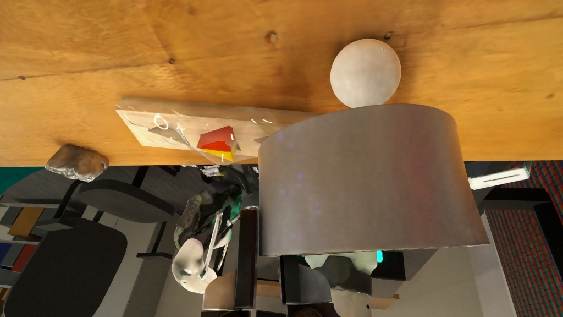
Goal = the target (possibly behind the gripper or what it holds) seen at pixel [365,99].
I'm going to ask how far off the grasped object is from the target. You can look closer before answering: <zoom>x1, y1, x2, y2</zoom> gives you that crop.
<zoom>200, 27, 490, 317</zoom>
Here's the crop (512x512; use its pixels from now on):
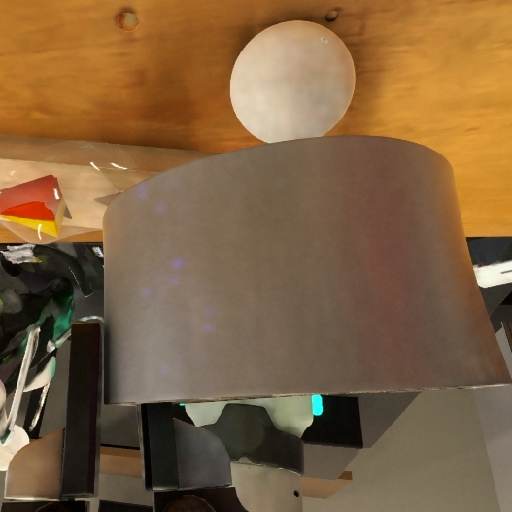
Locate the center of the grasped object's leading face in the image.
(265, 217)
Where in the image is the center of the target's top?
(292, 127)
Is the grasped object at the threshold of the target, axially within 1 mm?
No
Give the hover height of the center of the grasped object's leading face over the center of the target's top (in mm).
33.7 mm
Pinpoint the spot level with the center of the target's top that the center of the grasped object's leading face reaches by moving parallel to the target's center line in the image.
(264, 130)
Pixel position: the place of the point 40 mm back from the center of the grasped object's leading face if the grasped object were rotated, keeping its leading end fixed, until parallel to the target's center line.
(267, 355)
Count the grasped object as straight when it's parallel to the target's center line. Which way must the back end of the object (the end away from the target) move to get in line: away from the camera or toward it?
Toward it
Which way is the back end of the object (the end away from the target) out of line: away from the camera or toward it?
Away from the camera
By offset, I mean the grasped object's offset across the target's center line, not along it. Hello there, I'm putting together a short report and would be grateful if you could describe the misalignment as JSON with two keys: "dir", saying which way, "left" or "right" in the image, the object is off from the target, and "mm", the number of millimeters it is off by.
{"dir": "left", "mm": 8.7}
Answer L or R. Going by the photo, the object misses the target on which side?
L
